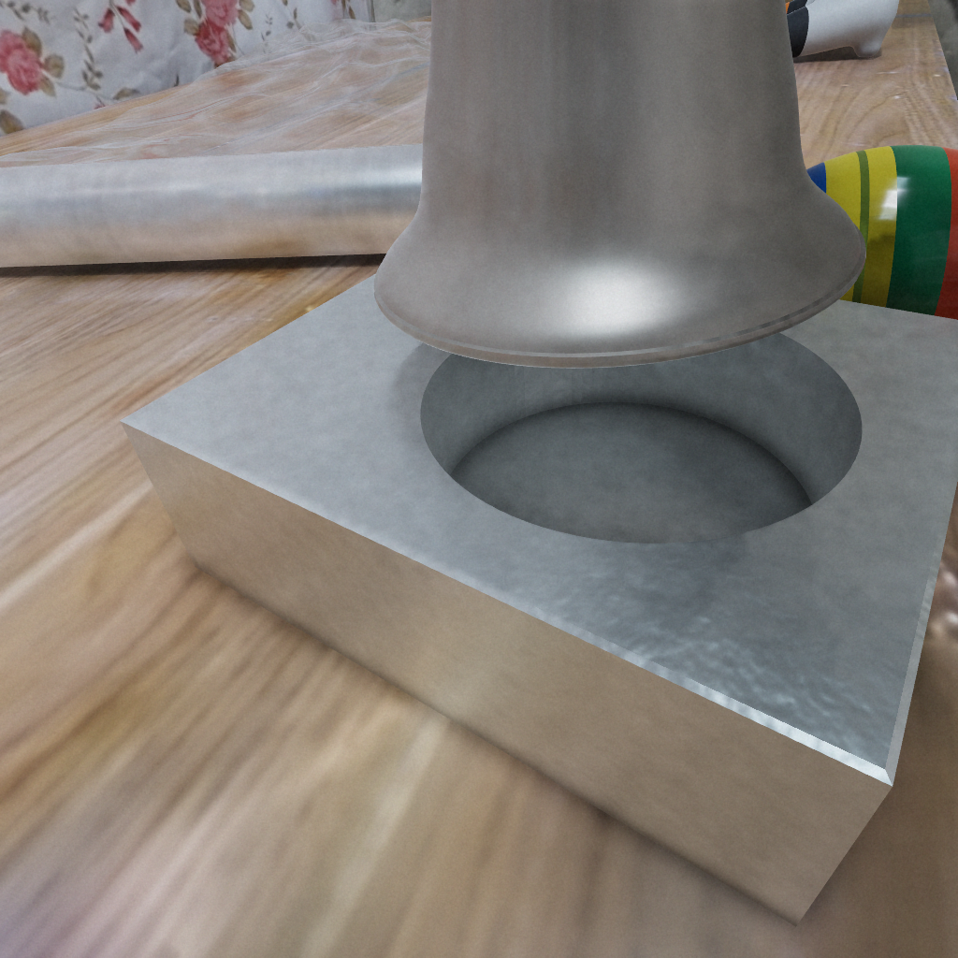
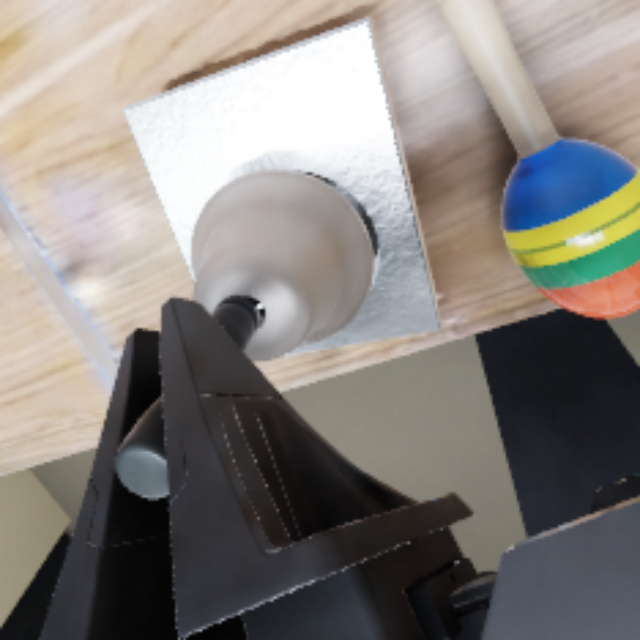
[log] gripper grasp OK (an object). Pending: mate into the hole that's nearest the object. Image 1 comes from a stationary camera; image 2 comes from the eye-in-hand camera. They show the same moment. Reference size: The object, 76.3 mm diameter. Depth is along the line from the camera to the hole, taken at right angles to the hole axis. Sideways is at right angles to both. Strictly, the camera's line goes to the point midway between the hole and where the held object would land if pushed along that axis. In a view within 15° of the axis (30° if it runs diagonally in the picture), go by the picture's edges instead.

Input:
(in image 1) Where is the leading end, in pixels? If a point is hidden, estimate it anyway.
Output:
(603, 257)
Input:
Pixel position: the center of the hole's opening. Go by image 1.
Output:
(628, 393)
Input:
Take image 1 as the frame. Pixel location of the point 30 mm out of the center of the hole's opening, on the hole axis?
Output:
(641, 229)
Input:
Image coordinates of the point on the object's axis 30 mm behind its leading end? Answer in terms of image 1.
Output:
(598, 44)
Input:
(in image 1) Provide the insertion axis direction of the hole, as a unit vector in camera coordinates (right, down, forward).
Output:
[0.08, 0.77, 0.64]
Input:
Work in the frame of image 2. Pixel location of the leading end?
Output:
(279, 261)
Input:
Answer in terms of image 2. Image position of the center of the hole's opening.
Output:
(292, 254)
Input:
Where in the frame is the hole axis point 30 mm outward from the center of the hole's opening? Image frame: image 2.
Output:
(280, 282)
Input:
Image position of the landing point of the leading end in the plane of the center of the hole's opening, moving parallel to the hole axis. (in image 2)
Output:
(289, 240)
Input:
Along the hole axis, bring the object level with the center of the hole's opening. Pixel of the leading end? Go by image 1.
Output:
(597, 383)
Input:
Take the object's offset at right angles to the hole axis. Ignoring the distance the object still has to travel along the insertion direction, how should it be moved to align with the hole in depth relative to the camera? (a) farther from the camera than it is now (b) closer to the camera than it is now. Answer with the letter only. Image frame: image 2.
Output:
a
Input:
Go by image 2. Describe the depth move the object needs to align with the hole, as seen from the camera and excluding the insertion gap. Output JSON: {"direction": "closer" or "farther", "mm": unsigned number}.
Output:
{"direction": "farther", "mm": 5.4}
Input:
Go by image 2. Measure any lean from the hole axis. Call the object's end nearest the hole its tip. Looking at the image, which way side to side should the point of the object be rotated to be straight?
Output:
Left
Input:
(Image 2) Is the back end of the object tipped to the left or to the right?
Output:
left
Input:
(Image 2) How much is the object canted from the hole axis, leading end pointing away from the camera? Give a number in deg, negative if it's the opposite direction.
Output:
3
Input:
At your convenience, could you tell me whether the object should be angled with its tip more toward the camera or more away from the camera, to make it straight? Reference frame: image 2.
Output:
Toward
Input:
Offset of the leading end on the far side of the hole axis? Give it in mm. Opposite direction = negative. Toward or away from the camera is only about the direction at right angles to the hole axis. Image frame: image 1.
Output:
3.2
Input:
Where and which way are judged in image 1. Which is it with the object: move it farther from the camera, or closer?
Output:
Move it closer to the camera, 3.2 mm.
